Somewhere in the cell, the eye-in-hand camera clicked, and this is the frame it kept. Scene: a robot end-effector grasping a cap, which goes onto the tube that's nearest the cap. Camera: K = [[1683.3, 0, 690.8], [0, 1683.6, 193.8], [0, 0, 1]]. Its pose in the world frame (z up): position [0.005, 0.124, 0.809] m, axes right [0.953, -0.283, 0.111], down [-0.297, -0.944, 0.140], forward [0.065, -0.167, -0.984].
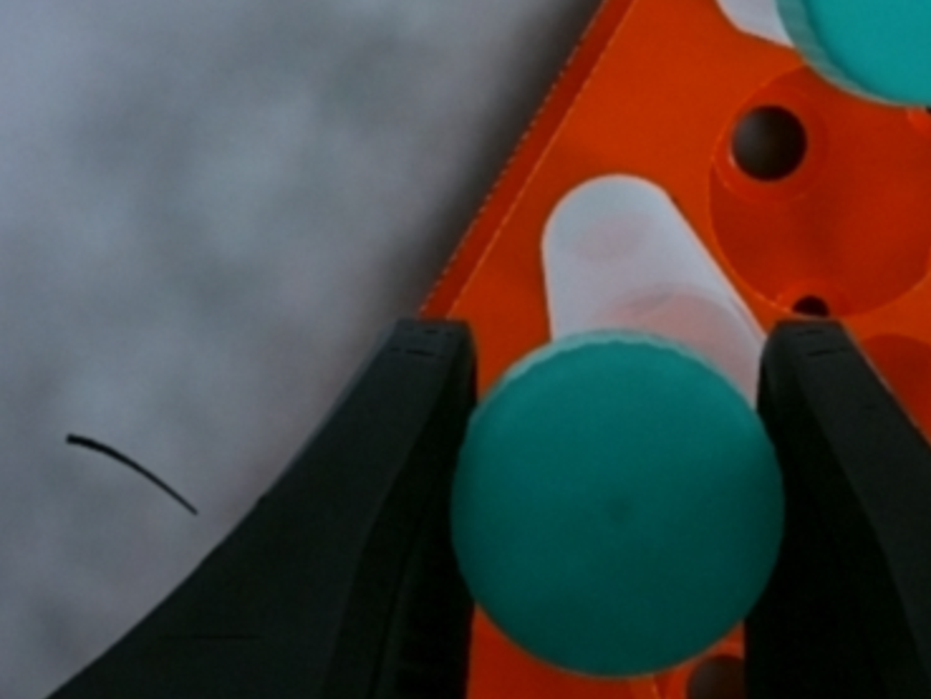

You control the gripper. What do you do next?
Tilt the cap's back end 11 deg farther from the camera, pivoting on its leading end. Shift the cap 0.58 cm right and 0.07 cm closer to the camera. Then slide it straight on.
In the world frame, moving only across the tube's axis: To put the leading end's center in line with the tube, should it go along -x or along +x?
+x
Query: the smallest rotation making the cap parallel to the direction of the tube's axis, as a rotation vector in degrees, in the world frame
[11, -1, 0]
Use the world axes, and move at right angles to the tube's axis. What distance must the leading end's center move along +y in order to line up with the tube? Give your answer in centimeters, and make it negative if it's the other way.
0.06
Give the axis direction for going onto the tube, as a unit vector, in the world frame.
[0.00, 0.00, -1.00]
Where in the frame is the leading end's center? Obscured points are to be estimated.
(613, 489)
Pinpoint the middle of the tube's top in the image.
(670, 391)
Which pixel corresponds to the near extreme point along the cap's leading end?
(567, 335)
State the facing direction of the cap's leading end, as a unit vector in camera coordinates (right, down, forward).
[-0.08, 0.05, 1.00]
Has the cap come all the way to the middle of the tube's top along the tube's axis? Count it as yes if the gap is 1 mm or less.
No
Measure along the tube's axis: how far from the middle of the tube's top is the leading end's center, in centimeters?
1.63 cm
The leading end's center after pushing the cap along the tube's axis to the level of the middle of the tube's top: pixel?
(599, 422)
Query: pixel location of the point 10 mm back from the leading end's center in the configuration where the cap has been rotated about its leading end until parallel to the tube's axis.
(624, 541)
